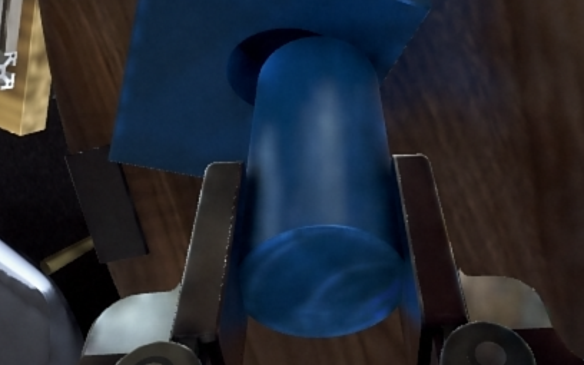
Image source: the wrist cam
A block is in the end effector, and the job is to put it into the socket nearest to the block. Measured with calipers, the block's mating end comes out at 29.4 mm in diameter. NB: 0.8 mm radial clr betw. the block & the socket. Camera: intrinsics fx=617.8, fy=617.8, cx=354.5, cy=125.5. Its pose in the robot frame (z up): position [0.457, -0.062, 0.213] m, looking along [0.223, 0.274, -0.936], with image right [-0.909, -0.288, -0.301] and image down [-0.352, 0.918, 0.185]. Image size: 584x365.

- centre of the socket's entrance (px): [289, 74]
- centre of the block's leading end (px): [318, 88]
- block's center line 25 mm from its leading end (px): [319, 154]
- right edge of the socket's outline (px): [352, 75]
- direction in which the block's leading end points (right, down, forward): [-0.06, -0.61, 0.79]
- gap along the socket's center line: 4 mm
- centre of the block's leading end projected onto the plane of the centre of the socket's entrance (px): [317, 76]
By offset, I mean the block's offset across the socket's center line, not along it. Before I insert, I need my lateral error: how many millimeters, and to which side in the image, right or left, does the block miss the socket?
7 mm, right
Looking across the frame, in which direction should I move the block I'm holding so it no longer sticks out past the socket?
To the left.
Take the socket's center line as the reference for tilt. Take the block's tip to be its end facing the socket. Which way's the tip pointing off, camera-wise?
Away from the camera.
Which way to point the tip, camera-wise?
Toward the camera.
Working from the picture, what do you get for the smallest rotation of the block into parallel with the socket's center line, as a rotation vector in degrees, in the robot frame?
[-13, -4, -5]
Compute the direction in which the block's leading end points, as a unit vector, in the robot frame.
[0.44, -0.32, -0.84]
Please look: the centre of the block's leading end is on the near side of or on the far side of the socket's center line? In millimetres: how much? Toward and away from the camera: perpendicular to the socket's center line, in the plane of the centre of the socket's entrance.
0 mm
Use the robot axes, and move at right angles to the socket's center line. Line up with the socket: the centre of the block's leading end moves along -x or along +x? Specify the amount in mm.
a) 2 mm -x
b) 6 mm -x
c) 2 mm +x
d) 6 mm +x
d
